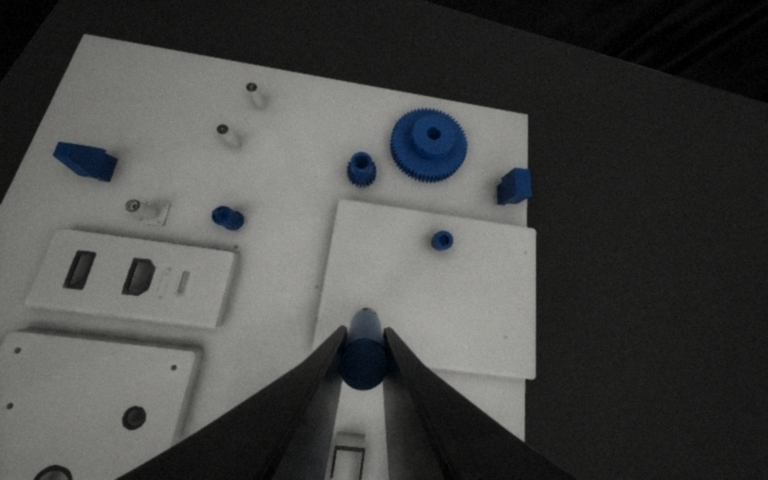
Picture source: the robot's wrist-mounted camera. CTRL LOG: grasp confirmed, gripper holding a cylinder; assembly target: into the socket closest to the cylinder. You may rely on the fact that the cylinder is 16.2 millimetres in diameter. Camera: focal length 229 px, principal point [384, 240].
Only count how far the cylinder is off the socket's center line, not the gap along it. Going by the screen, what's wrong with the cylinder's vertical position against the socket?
It's high

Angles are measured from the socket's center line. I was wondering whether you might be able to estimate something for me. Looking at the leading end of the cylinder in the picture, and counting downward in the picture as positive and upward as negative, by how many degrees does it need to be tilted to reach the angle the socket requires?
+4°

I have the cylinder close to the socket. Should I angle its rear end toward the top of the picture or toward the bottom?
Top

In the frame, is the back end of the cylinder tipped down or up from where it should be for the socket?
down
